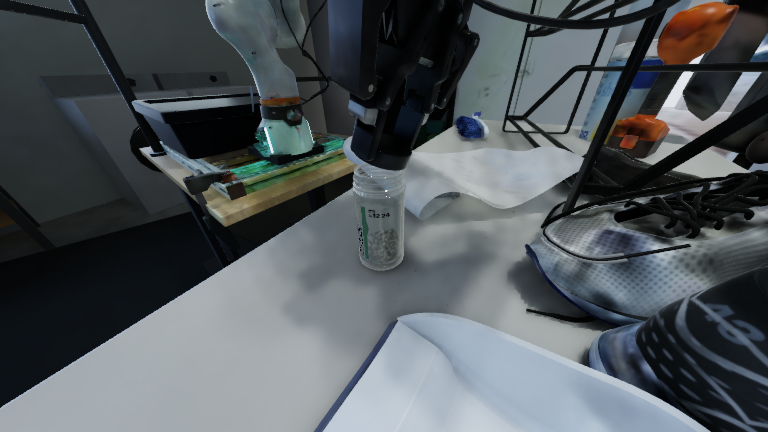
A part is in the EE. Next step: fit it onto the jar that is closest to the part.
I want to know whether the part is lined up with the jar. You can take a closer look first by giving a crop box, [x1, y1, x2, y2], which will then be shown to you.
[320, 110, 420, 210]
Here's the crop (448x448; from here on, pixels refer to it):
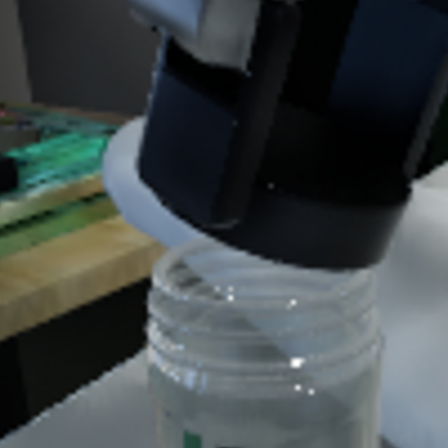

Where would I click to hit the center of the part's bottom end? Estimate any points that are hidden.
(270,207)

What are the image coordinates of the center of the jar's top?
(261,263)

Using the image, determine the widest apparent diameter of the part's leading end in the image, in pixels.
258

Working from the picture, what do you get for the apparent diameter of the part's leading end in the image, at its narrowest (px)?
95

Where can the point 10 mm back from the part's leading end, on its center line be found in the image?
(285,158)

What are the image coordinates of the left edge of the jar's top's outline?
(150,266)

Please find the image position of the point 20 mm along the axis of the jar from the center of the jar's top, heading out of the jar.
(257,159)

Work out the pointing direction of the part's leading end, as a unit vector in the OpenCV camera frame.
[-0.30, 0.77, 0.56]

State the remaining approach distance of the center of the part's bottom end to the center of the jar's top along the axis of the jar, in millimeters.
8.8 mm

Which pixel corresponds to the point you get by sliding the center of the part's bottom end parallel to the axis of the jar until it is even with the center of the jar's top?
(271,250)

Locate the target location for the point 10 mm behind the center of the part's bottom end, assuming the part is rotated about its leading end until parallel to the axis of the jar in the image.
(268,155)

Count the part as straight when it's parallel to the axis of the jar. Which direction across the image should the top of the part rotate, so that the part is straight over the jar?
Left

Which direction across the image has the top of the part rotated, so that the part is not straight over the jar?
Right

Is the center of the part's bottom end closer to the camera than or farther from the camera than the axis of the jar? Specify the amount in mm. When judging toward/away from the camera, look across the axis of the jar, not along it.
Hard to tell from this view: probably between 5.0 mm farther and 16.0 mm farther. I'd look again from closer, or from another side.

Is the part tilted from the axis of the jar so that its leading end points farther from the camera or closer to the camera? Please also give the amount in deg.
5° farther

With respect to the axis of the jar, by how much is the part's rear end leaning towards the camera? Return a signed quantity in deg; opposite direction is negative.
5
